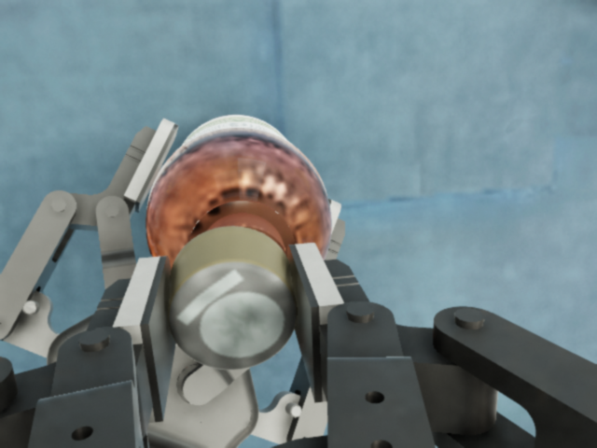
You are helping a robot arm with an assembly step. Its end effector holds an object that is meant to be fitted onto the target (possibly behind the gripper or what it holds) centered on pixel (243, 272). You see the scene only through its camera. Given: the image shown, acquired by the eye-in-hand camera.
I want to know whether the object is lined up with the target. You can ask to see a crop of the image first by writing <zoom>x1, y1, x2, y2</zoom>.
<zoom>110, 140, 350, 380</zoom>
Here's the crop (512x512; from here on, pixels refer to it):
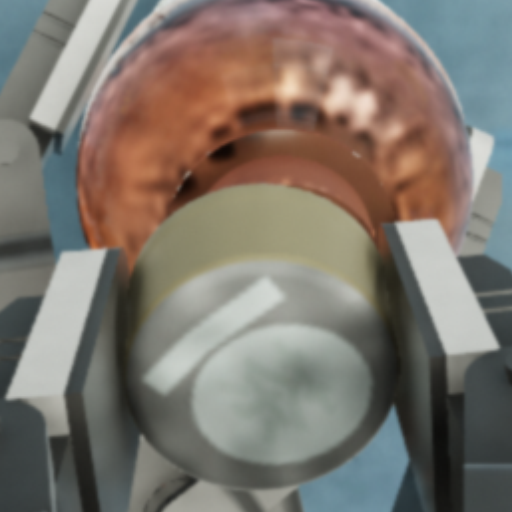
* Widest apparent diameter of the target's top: 204 px
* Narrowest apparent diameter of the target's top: 191 px
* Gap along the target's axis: 5.9 mm
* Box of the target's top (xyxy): [182, 185, 385, 376]
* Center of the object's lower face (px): (260, 301)
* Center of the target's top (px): (284, 282)
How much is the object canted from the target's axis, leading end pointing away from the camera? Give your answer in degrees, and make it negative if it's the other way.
-10
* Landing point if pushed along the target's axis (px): (260, 285)
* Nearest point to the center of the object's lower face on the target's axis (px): (285, 298)
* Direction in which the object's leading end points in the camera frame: [-0.13, -0.39, 0.91]
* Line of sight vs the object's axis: 29°
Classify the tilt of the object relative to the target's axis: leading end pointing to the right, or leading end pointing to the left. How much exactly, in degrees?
Left, 1°
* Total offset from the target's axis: 3.1 mm
